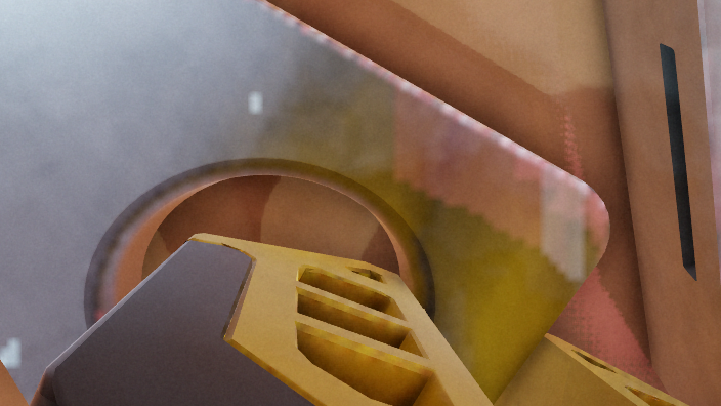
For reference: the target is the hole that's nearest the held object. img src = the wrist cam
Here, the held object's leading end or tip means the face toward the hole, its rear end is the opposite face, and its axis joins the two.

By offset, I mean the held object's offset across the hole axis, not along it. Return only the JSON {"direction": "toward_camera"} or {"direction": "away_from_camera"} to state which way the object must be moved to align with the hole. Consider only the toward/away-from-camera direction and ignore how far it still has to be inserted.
{"direction": "toward_camera"}
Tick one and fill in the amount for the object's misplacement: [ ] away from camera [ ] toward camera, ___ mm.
Away from camera, 1 mm
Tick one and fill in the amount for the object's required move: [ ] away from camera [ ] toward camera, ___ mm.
Toward camera, 1 mm
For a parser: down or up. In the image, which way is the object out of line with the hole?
down
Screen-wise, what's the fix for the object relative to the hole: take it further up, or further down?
Take it further up on the screen.
